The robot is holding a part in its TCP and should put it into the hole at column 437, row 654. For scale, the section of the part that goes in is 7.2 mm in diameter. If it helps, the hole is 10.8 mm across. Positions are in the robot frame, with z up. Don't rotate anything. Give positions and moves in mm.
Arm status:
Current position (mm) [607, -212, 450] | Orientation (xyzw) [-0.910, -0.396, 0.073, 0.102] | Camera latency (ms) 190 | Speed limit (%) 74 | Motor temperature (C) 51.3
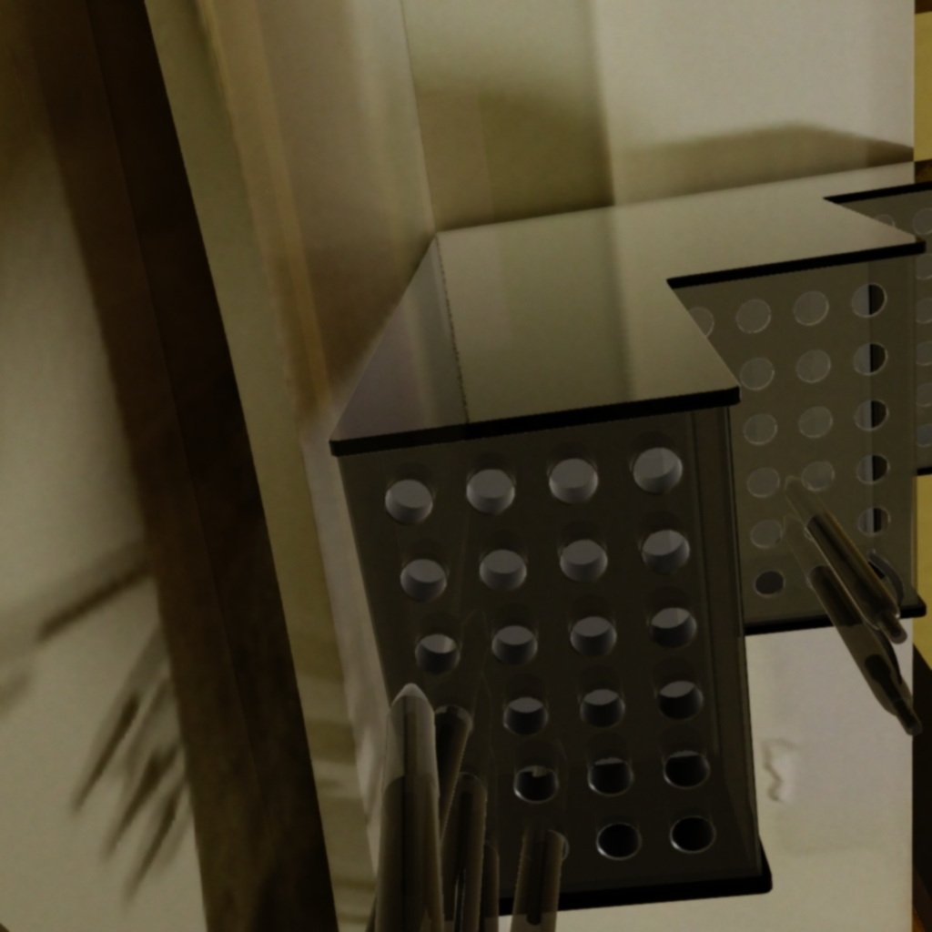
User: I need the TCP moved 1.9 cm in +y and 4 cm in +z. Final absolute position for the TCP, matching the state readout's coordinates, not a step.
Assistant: [607, -193, 490]
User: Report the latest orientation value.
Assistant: [-0.910, -0.396, 0.073, 0.102]
